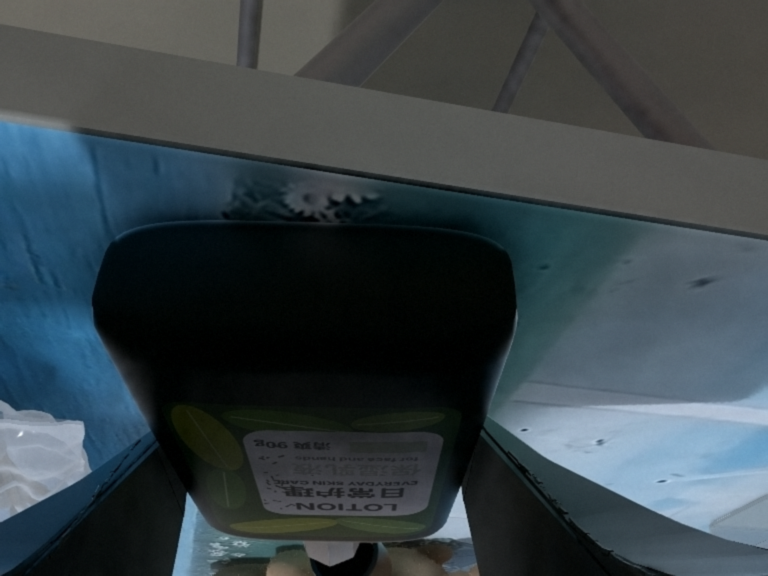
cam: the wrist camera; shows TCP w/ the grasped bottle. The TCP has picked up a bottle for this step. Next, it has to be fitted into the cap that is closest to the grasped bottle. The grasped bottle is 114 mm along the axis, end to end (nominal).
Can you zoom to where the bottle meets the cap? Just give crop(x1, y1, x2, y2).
crop(190, 356, 410, 576)
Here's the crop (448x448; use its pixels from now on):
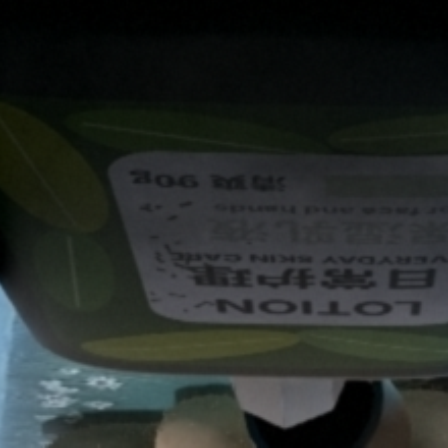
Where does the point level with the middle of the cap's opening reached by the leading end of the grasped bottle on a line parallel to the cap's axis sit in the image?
(332, 412)
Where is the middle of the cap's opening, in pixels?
(312, 398)
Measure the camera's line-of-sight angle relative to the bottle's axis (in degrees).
17°
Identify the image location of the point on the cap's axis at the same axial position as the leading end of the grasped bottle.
(266, 346)
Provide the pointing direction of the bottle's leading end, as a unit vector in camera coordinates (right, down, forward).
[-0.03, 0.58, 0.81]
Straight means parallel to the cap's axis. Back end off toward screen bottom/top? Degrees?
Toward screen top, 2°
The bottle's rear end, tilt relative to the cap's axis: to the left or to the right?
Right
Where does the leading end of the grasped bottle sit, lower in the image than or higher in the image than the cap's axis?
Lower
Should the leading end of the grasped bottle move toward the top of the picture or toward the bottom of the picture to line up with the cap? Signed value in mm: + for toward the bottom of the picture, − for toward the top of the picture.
-2
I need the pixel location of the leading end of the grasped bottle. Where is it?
(288, 361)
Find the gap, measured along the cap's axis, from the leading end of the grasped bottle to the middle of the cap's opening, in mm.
27 mm
